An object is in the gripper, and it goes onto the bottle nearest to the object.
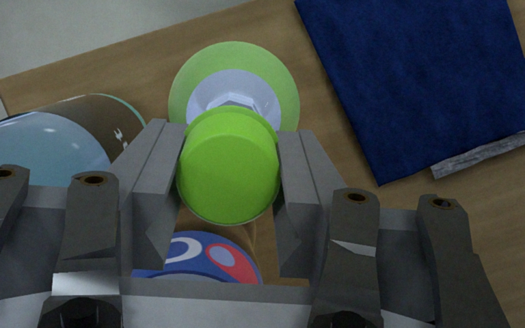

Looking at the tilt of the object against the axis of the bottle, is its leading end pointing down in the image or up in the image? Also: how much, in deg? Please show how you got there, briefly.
Leading end at [230, 155]
20 mm back along its center line: [228, 177]
If it were straight, that would be at [229, 169]
The difference has a component of 8.1 px down in the image
At about 3.39 px/mm, that's 8.1 / 3.39 = 2.4 mm
Its back end leans asin(2.4 / 20) = 7° that way, so its leading end points up in the image
So: up, 7 degrees
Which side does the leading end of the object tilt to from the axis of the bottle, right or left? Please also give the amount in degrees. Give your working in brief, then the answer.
Leading end at [230, 155]
20 mm back along its center line: [228, 177]
If it were straight, that would be at [229, 169]
The difference has a component of 0.6 px left
At about 3.5 px/mm, that's 0.6 / 3.5 = 0.2 mm
Its back end leans asin(0.2 / 20) = 1° that way, so its leading end points right
So: right, 1 degree
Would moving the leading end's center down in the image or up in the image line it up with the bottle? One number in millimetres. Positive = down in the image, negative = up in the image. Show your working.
Leading end at [230, 155], bottle at [232, 129]
Gap along the axis ≈ 42.4 mm
Pushed straight on, it lands at [231, 133]
Its miss has a component of 4.0 px down in the image
Scale that way ≈ 2.45 px/mm
Offset = 4.0 / 2.45 = 1.6 mm
So: -1.6
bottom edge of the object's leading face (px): [231, 201]
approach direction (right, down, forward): [-0.04, -0.22, 0.97]
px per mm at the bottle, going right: 2.5
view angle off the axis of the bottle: 9 degrees
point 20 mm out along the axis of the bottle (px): [232, 138]
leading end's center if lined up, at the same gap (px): [231, 150]
